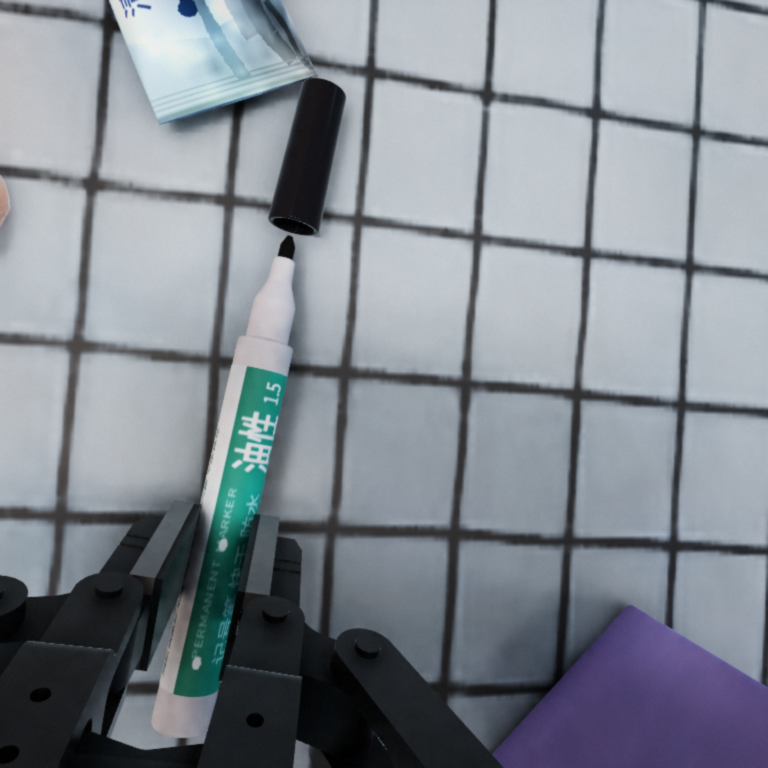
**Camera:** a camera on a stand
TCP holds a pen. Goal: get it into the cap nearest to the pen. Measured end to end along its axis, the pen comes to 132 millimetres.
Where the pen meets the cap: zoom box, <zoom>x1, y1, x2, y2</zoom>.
<zoom>210, 200, 360, 350</zoom>
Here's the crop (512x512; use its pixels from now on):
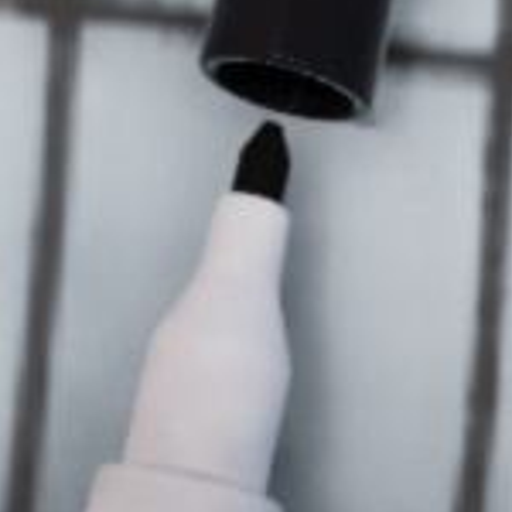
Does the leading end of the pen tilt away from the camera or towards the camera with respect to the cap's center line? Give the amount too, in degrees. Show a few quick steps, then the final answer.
If it were straight, the pen would be seen about 75° from end-on
It's seen about 70° from end-on
Its back end leans 75 - 70 = 5° towards the camera, so its leading end points away from the camera
Final answer: Away, 5°
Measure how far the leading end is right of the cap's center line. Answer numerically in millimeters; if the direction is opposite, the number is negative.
-0.3
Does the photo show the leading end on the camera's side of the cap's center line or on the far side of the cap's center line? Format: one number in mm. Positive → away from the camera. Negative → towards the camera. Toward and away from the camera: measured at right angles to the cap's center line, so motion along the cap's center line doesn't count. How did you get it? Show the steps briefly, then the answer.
Leading end at (272, 124), cap at (284, 90)
Gap along the axis ≈ 3.8 mm
Pushed straight in, it lands at (283, 80)
Its miss has a component of 9.4 px towards the camera
Scale that way ≈ 3.44 px/mm
Offset = 9.4 / 3.44 = 2.7 mm
Final answer: -2.7
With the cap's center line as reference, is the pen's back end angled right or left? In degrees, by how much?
0°
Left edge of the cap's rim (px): (214, 71)
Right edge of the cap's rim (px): (354, 110)
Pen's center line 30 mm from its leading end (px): (195, 472)
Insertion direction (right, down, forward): [0.21, -0.98, 0.06]
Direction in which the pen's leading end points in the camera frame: [0.19, -0.97, 0.13]
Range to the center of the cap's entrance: 17.2 cm
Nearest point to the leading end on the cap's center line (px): (275, 134)
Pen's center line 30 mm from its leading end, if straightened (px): (193, 475)
